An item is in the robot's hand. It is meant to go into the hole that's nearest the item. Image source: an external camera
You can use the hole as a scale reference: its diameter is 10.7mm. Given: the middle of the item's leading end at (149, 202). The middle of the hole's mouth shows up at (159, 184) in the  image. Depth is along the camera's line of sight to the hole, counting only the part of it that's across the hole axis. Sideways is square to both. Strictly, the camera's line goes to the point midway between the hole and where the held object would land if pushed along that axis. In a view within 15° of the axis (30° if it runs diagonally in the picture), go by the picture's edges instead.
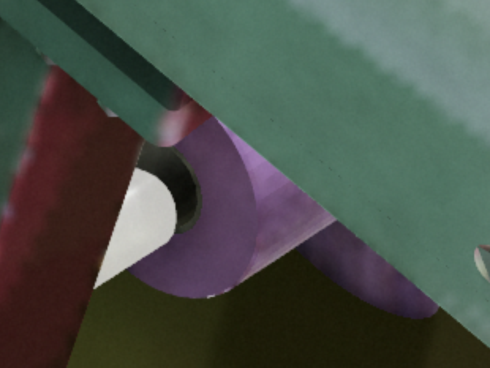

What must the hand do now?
Shift the item 1.1 mm up in the image and 1.4 mm towards the camera. Then push it straight in.

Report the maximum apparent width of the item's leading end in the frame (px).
84 px

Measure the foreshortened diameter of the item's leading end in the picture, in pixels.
57 px

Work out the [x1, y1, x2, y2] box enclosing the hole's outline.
[123, 141, 196, 228]

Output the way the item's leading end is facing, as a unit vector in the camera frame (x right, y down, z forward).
[0.62, -0.41, 0.67]

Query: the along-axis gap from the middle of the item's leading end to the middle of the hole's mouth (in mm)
1.5 mm

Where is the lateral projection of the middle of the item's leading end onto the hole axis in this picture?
(151, 190)

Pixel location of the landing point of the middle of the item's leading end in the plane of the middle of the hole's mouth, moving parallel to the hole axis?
(157, 197)

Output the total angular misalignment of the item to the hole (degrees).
0°
